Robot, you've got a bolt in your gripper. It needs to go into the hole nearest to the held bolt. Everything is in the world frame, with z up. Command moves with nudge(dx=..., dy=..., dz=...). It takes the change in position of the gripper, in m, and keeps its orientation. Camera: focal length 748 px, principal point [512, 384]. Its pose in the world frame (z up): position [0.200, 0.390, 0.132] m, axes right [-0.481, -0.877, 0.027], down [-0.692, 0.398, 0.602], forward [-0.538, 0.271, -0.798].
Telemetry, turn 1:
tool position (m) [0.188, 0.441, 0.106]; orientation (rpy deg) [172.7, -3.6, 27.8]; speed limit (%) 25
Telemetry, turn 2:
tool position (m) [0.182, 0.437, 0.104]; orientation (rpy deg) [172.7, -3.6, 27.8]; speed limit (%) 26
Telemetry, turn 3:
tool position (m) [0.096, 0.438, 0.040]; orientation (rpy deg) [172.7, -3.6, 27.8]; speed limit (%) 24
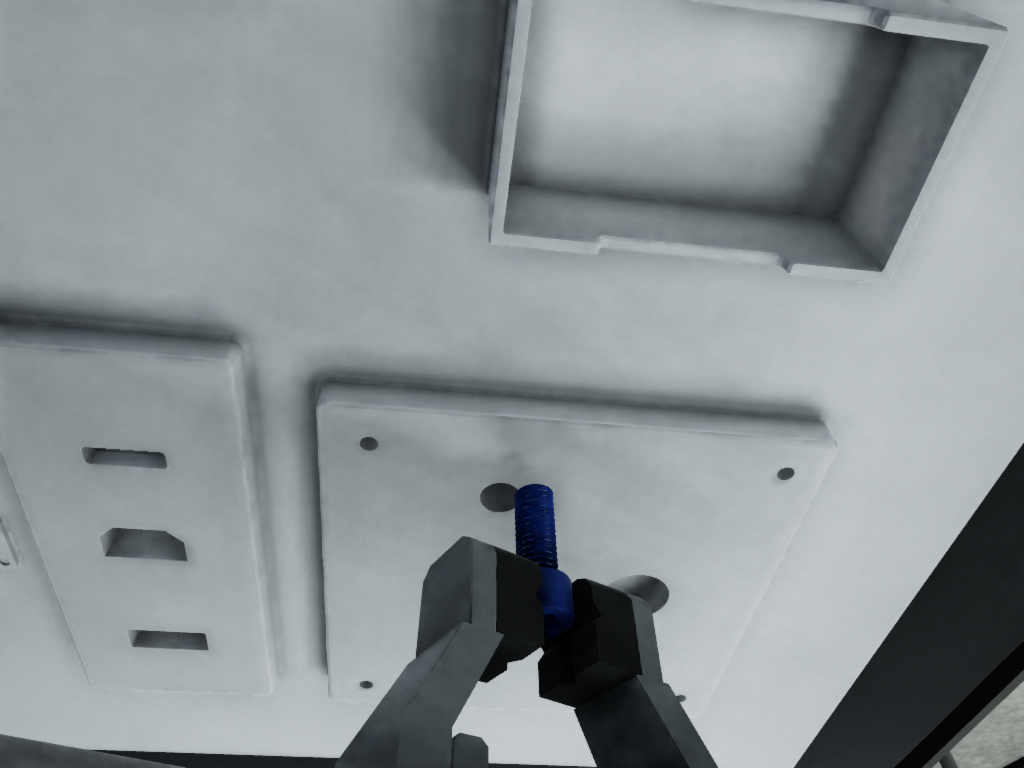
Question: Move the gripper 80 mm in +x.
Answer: nudge(dx=0.080, dy=0.000, dz=0.000)
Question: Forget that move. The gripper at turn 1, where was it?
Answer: [0.188, 0.441, 0.106]
